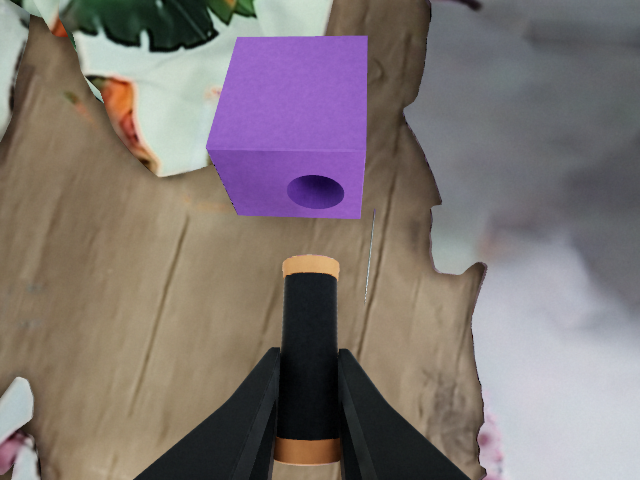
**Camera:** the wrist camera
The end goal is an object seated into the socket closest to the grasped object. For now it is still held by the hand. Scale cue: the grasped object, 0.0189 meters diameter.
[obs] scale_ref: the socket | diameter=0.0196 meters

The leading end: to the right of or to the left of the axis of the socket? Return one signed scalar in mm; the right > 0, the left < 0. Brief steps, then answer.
Leading end at (311, 263), socket at (315, 193)
Gap along the axis ≈ 21.8 mm
Pushed straight in, it lands at (315, 209)
Its miss has a component of 1.8 px to the right
Scale that way ≈ 2.84 px/mm
Offset = 1.8 / 2.84 = 0.6 mm
Answer: 0.6

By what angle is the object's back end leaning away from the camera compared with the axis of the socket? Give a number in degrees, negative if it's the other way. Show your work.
If it were straight, the object would be seen about 66° from end-on
It's seen about 72° from end-on
Its back end leans 72 - 66 = 6° further from the camera, so its leading end points nearer to the camera
Answer: 6

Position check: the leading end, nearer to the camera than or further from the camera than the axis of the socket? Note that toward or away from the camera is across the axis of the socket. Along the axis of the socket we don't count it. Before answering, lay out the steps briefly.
Leading end at (311, 263), socket at (315, 193)
Gap along the axis ≈ 21.8 mm
Pushed straight in, it lands at (315, 209)
Its miss has a component of 15.7 px further from the camera
Scale that way ≈ 1.6 px/mm
Offset = 15.7 / 1.6 = 9.8 mm
Answer: Further
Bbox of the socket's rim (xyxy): [286, 175, 344, 209]
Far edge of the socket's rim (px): (314, 208)
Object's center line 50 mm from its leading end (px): (307, 430)
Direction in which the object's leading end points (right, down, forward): [0.01, -0.93, 0.38]
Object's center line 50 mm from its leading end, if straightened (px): (296, 431)
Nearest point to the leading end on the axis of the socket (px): (310, 250)
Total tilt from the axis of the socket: 7°
